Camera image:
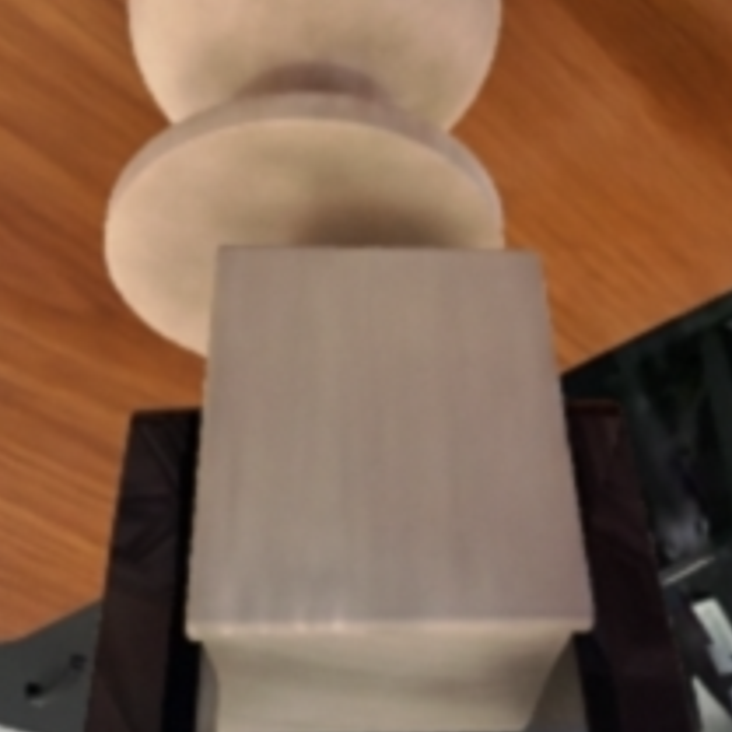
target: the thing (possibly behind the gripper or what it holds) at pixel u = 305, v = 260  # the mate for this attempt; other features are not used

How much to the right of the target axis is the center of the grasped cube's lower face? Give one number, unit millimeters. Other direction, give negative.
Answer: +6

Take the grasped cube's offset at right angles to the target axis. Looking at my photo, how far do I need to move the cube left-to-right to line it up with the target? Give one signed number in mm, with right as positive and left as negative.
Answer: -6 mm

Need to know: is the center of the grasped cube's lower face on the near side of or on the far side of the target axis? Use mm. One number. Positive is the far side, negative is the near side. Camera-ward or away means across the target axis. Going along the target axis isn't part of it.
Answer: -3

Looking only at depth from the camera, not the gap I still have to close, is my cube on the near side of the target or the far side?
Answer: It's on the near side.

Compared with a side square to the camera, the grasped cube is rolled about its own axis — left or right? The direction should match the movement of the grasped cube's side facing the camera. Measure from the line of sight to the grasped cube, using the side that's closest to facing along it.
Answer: Right

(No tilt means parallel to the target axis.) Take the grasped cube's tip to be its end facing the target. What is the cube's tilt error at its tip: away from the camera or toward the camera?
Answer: The tip is off by 7° toward the camera.

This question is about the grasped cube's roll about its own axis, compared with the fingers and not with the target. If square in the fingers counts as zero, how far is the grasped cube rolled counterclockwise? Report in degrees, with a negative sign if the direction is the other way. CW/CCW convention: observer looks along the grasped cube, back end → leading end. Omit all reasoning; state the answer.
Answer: -3
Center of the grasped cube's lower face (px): (366, 325)
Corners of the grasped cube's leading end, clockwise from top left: (215, 238), (541, 247), (489, 395), (216, 392)
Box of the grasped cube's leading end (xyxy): [215, 238, 541, 395]
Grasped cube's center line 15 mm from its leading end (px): (368, 489)
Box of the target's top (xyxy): [102, 120, 503, 374]
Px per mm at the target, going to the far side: 6.2
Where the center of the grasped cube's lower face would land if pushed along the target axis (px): (366, 244)
